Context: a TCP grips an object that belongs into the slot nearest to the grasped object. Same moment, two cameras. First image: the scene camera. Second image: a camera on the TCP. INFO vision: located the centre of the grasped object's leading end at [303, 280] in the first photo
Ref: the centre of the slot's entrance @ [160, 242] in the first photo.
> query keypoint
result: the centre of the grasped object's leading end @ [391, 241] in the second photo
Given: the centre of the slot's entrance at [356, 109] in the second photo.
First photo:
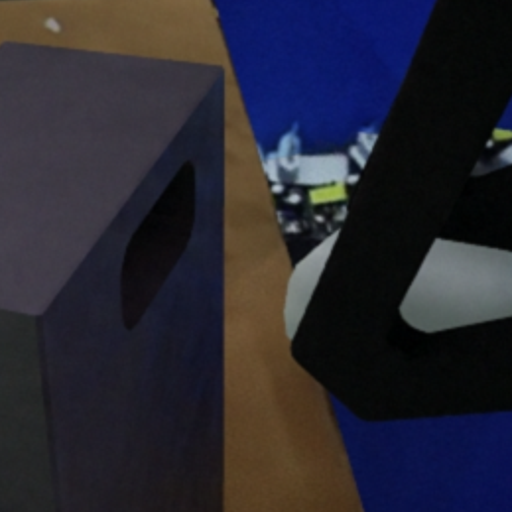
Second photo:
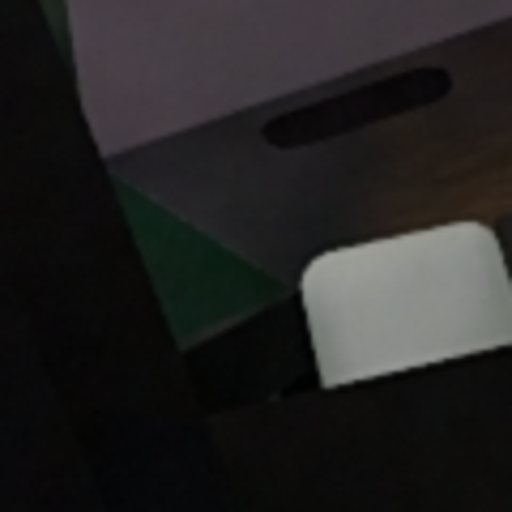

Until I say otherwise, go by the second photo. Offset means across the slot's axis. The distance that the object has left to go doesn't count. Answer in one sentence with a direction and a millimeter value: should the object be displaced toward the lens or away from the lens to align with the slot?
It should be displaced 1.8 mm toward the lens.
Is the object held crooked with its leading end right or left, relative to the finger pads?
Left
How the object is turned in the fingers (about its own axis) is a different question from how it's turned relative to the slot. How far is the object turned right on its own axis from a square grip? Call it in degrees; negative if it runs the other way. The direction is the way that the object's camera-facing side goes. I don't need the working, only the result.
+21.5
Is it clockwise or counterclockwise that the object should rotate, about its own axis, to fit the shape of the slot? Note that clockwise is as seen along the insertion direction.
Counterclockwise
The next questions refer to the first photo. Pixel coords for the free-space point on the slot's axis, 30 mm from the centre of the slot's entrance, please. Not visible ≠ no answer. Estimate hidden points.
[367, 277]
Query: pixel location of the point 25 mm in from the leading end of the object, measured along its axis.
[488, 316]
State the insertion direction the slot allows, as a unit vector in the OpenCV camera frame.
[-0.92, -0.18, 0.36]
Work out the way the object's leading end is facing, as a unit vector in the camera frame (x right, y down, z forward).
[-0.92, -0.20, 0.34]
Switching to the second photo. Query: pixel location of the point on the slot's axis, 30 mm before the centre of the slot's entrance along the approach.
[411, 294]
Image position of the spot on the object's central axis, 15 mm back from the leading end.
[421, 342]
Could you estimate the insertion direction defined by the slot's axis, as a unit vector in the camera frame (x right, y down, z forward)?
[-0.23, -0.85, 0.47]
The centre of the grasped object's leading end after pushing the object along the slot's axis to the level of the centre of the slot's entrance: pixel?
[354, 114]
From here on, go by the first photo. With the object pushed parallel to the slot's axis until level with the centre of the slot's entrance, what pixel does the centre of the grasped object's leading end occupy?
[158, 255]
